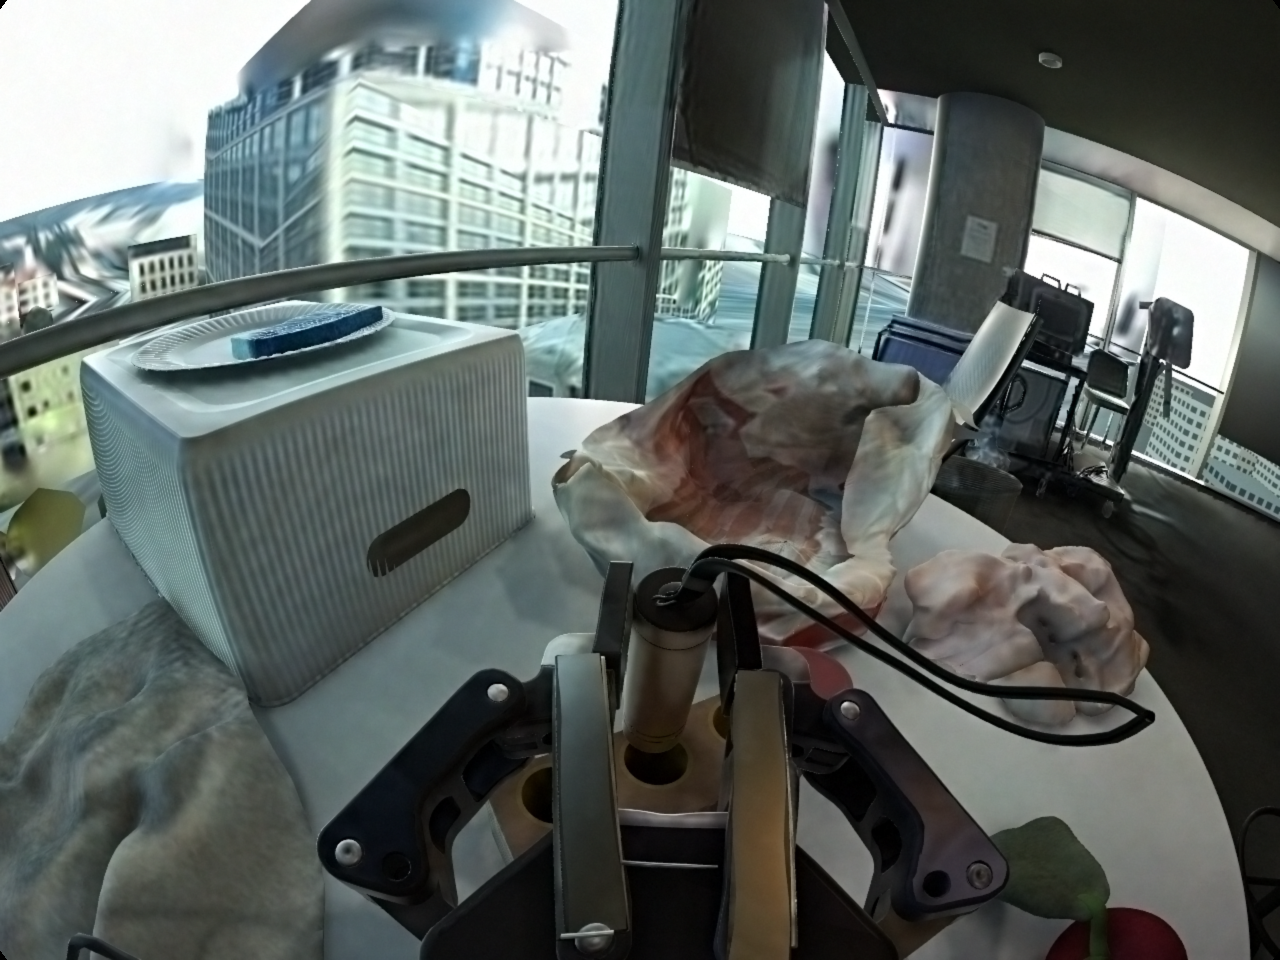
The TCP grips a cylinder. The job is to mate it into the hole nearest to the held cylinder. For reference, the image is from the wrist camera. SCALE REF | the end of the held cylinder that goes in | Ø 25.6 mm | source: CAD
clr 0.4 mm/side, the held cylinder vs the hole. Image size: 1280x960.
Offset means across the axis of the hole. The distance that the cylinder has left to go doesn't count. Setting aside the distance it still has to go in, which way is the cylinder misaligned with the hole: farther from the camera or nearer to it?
Farther
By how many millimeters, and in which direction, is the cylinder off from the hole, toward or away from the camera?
12.3 mm away from the camera
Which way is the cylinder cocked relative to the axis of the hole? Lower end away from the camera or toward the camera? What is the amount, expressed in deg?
12° away
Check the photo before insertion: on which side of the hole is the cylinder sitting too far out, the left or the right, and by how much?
The left, 4.1 mm
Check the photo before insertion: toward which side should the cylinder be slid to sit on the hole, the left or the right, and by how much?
The right, 4.1 mm
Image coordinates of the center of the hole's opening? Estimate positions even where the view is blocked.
(656, 758)
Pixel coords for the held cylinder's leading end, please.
(652, 726)
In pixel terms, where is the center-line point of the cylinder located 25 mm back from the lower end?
(658, 698)
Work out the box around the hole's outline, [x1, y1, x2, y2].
[623, 733, 688, 785]
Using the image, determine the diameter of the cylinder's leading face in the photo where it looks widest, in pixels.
61
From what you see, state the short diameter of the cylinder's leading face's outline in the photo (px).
53
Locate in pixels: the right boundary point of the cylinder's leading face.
(683, 732)
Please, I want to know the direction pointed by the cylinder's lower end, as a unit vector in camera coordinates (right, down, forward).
[-0.06, 0.78, 0.63]
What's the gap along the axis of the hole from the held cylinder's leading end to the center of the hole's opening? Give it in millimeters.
5.4 mm
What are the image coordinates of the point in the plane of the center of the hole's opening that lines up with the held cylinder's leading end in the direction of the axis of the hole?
(651, 734)
